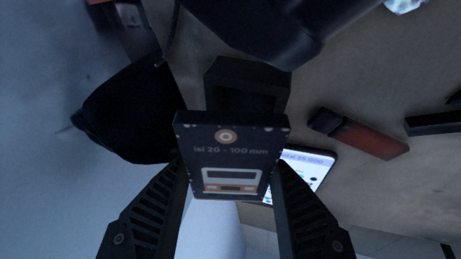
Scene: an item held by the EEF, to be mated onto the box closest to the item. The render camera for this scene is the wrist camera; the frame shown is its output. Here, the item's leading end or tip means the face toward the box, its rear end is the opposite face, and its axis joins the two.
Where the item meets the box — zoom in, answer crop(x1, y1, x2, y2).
crop(80, 9, 330, 259)
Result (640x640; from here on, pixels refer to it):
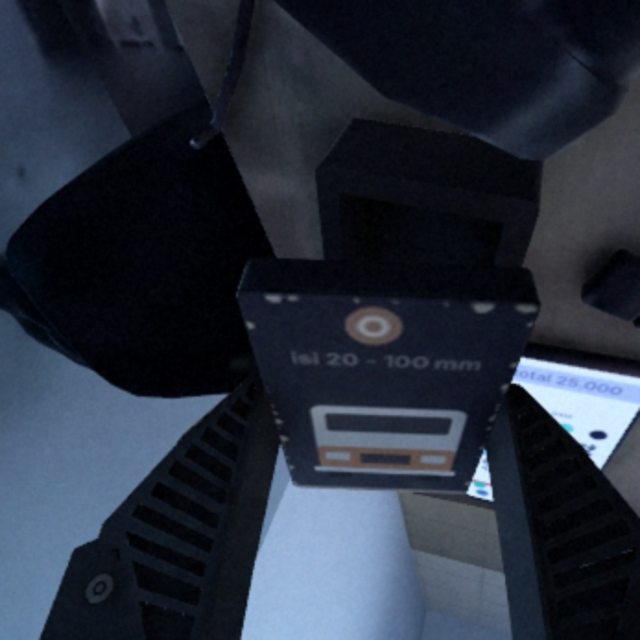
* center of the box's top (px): x=411, y=307
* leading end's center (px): x=384, y=390
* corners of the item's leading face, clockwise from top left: x=243, y=256, x=536, y=267, x=465, y=467, x=296, y=461
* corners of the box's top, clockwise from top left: x=312, y=161, x=544, y=202, x=478, y=404, x=334, y=368
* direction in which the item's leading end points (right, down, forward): [0.03, -0.73, 0.68]
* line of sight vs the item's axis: 57°
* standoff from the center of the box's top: 34.8 mm
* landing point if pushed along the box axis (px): x=413, y=302

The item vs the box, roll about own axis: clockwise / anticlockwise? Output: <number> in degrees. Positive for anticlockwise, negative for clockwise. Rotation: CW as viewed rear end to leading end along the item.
0

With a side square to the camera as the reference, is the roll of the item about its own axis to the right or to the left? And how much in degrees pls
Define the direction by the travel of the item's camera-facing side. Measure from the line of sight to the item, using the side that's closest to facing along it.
0°

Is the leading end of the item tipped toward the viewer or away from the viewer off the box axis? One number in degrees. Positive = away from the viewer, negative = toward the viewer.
+3

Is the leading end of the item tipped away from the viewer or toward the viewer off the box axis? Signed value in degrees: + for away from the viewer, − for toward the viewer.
+3

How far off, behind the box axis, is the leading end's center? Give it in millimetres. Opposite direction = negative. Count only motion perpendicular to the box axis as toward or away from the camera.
-2.5
